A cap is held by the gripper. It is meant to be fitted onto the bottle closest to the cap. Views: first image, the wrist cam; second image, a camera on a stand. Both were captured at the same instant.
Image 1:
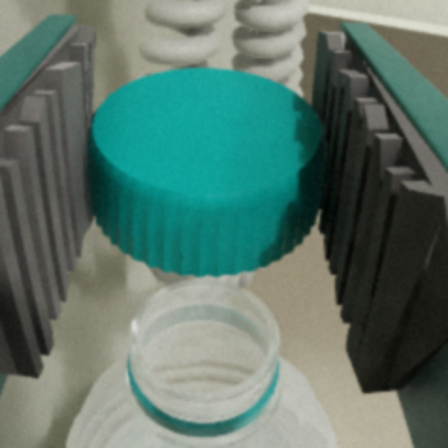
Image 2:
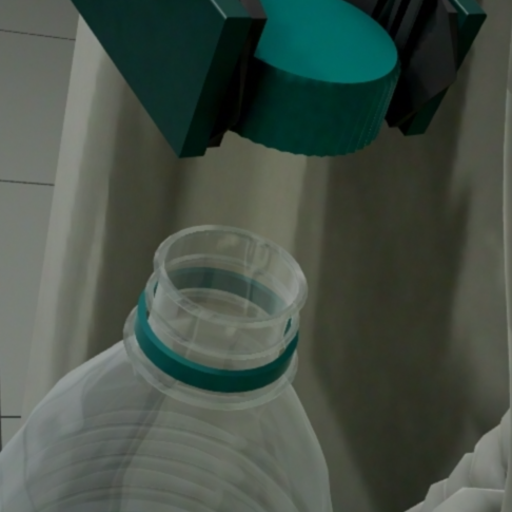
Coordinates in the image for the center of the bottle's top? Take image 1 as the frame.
[203, 333]

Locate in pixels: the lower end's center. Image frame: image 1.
[205, 192]

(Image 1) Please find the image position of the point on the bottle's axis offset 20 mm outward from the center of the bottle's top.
[204, 267]

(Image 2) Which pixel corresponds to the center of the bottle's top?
[233, 270]

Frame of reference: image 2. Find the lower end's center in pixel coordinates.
[284, 95]

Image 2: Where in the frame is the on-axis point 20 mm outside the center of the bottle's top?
[259, 177]

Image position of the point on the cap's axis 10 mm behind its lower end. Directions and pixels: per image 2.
[301, 40]

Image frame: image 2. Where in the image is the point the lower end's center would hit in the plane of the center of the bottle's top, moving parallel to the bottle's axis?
[234, 272]

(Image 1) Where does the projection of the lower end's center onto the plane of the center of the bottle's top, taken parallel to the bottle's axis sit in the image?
[203, 331]

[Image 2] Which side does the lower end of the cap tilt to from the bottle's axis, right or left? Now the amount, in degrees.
1.4 degrees left

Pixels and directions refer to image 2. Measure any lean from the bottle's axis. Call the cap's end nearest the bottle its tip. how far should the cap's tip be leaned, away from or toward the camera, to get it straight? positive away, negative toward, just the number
-2.6°

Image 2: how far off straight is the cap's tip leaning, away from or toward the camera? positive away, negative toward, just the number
+2.6°
